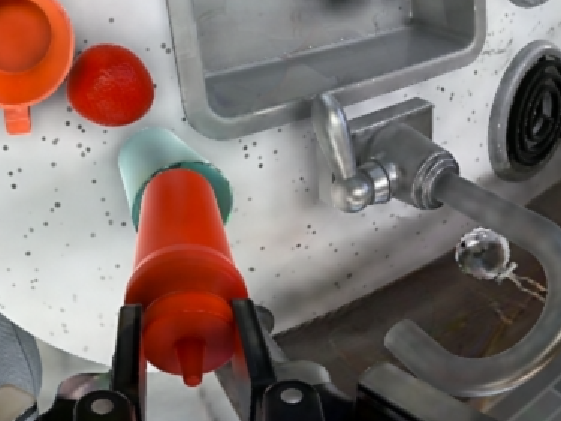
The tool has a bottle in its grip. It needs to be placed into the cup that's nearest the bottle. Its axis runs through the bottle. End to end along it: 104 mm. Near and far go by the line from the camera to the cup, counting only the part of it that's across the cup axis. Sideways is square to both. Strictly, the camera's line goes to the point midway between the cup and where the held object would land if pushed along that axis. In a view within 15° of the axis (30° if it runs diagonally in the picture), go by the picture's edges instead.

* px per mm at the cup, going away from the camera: 1.9
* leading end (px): (178, 199)
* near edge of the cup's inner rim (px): (159, 171)
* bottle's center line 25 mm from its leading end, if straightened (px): (196, 226)
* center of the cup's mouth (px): (184, 209)
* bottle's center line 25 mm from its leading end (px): (180, 229)

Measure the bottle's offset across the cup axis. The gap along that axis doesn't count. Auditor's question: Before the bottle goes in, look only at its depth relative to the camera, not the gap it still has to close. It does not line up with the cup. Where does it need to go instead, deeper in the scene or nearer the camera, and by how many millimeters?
Deeper in the scene, 11 mm

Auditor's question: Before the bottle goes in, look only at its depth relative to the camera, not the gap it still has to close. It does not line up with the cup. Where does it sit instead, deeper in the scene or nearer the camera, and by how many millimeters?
Nearer the camera, 11 mm
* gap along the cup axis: 9 mm

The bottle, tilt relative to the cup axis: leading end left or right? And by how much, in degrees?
13° right
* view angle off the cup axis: 32°
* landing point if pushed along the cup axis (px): (173, 191)

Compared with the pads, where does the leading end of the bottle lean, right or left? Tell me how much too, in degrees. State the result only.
0°
